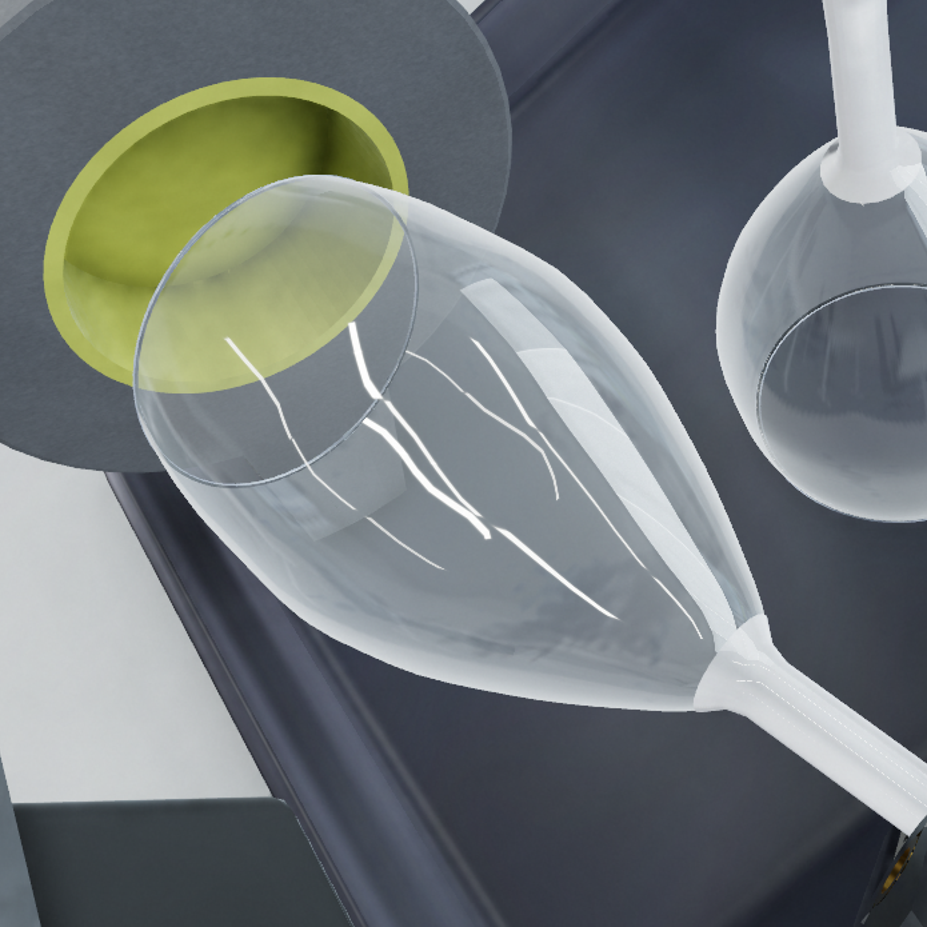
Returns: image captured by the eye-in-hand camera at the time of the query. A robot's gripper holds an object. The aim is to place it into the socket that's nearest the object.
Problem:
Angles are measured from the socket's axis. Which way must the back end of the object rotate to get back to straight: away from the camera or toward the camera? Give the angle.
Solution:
Away from the camera, 5°
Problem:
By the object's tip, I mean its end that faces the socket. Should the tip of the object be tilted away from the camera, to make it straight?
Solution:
No
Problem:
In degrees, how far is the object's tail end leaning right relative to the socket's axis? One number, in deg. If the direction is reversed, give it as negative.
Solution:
16
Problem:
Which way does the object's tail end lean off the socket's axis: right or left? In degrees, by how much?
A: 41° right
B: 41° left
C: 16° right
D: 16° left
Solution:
C
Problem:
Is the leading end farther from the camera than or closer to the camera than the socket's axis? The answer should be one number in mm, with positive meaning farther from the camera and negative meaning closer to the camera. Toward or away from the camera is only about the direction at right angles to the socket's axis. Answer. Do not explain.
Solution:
0
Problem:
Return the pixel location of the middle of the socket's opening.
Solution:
(240, 253)
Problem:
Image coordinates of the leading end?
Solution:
(287, 339)
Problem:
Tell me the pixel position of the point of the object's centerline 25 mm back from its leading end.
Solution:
(362, 394)
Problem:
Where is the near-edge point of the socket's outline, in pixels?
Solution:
(161, 124)
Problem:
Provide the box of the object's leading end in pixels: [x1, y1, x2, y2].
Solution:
[131, 174, 416, 485]
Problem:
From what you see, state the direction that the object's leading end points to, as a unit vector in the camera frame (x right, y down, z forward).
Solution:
[-0.66, -0.47, 0.59]
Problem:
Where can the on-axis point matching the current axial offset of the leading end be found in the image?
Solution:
(291, 337)
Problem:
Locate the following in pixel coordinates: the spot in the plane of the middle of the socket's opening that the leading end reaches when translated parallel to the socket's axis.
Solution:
(237, 255)
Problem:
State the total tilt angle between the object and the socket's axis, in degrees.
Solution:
17
